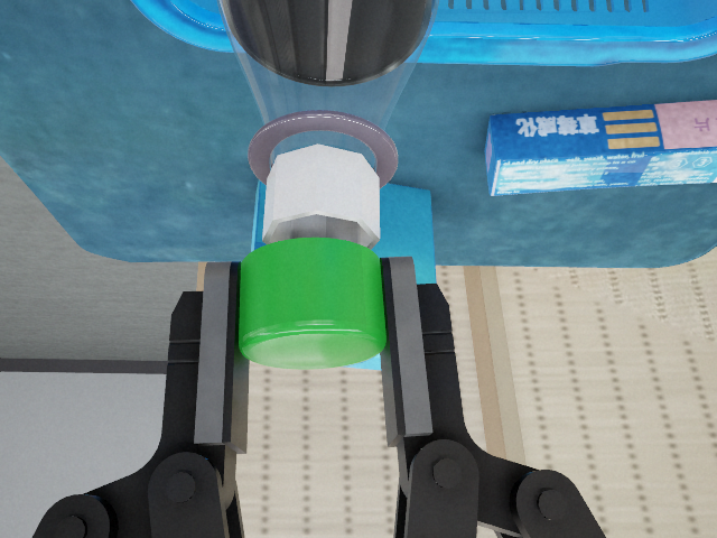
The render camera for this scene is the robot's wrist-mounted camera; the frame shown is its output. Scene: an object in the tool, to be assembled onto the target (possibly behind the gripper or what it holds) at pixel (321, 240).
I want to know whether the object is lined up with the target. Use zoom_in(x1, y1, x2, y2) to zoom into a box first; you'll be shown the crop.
zoom_in(180, 170, 430, 420)
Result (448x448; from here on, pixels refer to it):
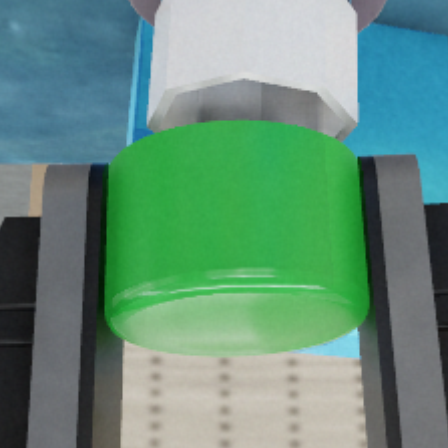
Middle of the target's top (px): [252, 125]
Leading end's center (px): [234, 176]
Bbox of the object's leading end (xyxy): [107, 120, 358, 222]
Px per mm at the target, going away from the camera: 3.9
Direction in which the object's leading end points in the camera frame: [-0.06, -0.91, 0.40]
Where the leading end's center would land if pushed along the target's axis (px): [235, 144]
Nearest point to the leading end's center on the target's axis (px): [251, 157]

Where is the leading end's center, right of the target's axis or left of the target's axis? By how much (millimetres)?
Left, 1.9 mm

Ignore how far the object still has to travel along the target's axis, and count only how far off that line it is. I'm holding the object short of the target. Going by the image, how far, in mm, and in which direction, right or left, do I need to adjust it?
1.9 mm, right

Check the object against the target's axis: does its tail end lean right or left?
Right

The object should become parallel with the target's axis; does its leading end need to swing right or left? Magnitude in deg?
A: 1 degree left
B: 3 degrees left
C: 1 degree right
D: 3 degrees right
D

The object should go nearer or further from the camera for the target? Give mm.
Nearer, 5.4 mm.

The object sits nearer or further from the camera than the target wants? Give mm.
Further, 5.4 mm.
